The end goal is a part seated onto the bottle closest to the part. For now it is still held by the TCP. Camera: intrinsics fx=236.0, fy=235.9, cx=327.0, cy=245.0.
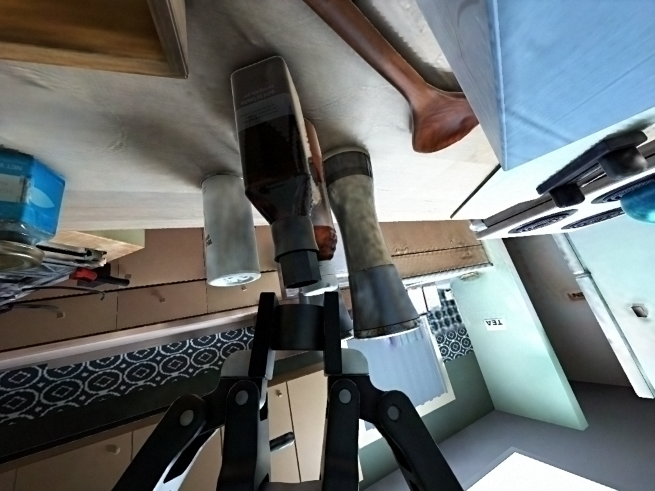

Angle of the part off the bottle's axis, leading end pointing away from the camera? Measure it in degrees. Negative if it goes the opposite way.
5
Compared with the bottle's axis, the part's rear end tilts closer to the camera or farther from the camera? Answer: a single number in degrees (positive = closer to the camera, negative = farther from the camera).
5
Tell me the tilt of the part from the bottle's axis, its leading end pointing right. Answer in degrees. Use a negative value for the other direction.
13
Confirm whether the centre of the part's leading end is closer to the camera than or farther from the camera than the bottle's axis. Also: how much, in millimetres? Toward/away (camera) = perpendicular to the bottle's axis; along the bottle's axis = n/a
Can't tell exactly from this view: probably between 5 mm closer and 10 mm farther. A closer look or another angle would help.
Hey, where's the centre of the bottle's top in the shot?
x=302, y=284
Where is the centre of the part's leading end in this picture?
x=300, y=307
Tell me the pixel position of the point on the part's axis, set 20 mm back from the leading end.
x=298, y=349
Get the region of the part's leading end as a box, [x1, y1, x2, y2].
[275, 303, 325, 311]
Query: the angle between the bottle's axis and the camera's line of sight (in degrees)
81°
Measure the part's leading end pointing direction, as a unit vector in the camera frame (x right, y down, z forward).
[0.01, -0.92, 0.40]
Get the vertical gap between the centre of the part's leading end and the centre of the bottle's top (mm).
12 mm
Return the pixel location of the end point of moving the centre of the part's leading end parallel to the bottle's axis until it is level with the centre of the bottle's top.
x=296, y=285
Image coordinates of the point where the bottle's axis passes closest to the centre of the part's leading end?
x=306, y=307
